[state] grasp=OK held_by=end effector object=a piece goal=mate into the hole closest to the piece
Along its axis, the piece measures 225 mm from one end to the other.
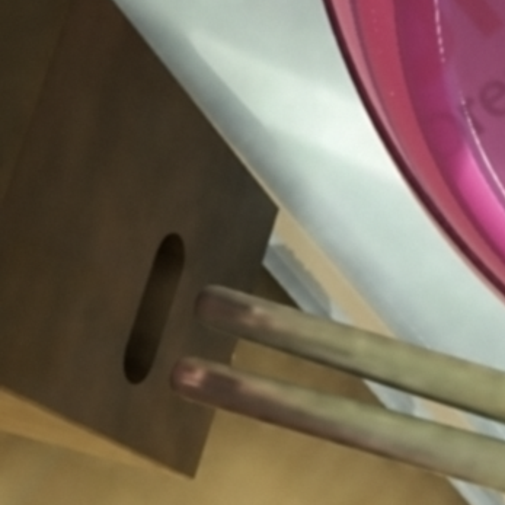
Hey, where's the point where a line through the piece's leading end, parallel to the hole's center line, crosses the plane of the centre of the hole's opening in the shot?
(112, 317)

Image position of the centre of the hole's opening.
(154, 308)

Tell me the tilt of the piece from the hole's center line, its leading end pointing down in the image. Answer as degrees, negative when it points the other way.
-1

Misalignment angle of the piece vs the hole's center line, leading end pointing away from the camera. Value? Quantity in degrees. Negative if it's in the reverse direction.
-3

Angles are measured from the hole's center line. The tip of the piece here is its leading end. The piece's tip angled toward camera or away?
toward

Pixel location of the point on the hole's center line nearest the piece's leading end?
(224, 327)

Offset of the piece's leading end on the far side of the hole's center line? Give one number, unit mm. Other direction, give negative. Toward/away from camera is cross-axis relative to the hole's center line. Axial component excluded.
-10
